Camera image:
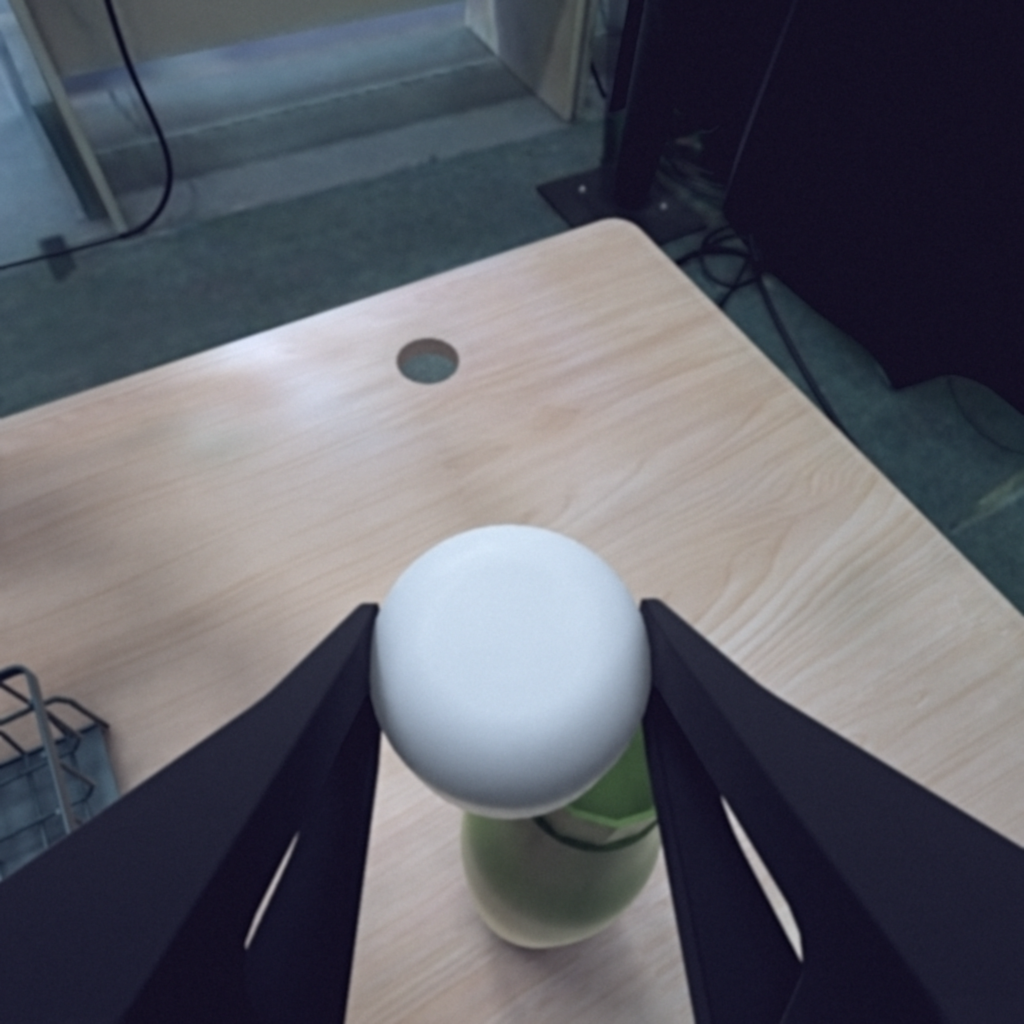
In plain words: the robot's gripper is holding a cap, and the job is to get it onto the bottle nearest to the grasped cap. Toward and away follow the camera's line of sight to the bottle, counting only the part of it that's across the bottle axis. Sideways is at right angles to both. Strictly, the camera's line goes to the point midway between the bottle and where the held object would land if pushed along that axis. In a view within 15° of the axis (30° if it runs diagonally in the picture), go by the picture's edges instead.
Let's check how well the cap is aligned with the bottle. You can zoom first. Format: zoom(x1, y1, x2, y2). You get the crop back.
zoom(170, 370, 800, 1000)
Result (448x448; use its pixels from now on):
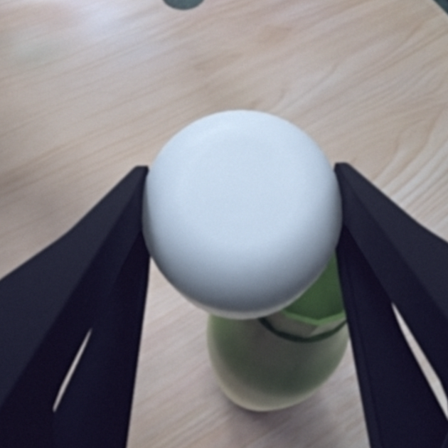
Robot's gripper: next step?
Tilt the cap's upper end 6 deg further from the camera, pivoting on its bottom. Move the cap 21.5 mm to the right and 10.3 mm further from the camera. Then push it straight on.
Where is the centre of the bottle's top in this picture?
(312, 259)
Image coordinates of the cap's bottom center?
(241, 225)
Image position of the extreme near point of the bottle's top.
(291, 319)
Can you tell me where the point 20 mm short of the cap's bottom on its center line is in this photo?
(242, 204)
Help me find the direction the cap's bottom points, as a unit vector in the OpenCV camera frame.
[-0.02, 0.44, 0.90]
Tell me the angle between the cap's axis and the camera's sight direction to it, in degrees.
13
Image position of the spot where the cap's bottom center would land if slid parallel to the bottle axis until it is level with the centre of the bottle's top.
(235, 262)
